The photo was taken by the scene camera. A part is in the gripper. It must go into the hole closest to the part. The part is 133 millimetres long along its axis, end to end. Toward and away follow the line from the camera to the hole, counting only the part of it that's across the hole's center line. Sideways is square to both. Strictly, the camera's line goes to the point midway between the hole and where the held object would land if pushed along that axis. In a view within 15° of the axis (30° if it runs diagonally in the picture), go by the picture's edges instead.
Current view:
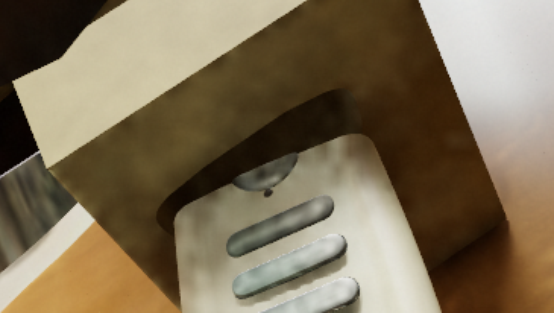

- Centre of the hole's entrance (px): (266, 172)
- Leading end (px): (278, 190)
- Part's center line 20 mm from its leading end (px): (297, 259)
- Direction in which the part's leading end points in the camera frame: [-0.22, -0.67, 0.71]
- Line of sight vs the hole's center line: 47 degrees
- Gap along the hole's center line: 6.5 mm
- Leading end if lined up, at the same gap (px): (277, 190)
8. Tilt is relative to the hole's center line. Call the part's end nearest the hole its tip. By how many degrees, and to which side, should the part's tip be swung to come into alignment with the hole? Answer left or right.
13 degrees, left
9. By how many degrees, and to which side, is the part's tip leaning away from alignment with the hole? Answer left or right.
13 degrees, right
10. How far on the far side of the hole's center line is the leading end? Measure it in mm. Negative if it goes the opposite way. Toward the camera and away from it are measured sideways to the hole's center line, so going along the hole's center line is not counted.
+0.3
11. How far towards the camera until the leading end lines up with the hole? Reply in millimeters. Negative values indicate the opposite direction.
+0.3
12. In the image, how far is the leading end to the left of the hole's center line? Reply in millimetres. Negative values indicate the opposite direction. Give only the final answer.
-0.3
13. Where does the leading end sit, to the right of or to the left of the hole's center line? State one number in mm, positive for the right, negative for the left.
+0.3
